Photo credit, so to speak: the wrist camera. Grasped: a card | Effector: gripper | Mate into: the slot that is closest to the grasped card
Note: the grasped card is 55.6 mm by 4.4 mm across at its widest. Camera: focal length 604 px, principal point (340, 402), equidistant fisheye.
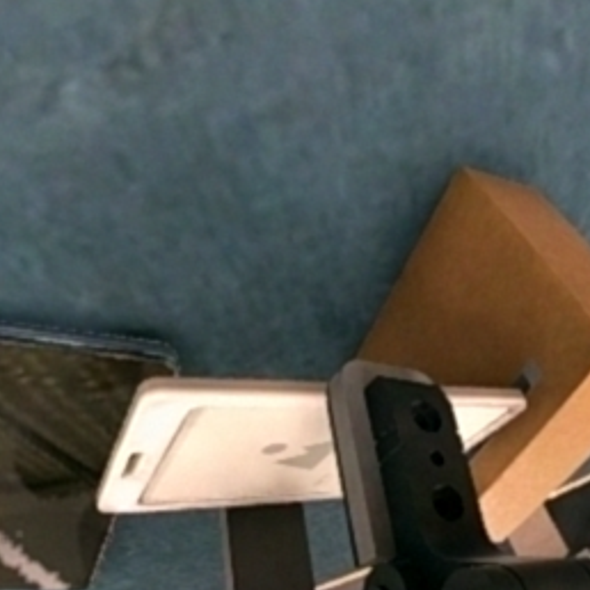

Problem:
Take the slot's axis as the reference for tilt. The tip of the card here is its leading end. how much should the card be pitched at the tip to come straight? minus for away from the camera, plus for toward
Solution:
+4°
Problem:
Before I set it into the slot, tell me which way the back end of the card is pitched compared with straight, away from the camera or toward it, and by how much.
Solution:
Toward the camera by 4°
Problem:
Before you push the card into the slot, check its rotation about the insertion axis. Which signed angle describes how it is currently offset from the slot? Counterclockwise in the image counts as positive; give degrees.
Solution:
-12°
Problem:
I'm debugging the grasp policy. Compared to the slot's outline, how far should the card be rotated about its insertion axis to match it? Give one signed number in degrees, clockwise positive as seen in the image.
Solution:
-12°
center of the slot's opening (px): (472, 447)
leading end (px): (461, 445)
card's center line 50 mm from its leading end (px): (303, 452)
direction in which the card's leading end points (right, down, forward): [0.84, 0.01, 0.54]
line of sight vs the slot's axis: 49 deg
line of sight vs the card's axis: 46 deg
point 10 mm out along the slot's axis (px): (444, 449)
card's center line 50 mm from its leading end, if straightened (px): (297, 454)
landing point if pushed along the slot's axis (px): (469, 445)
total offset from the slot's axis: 1.1 mm
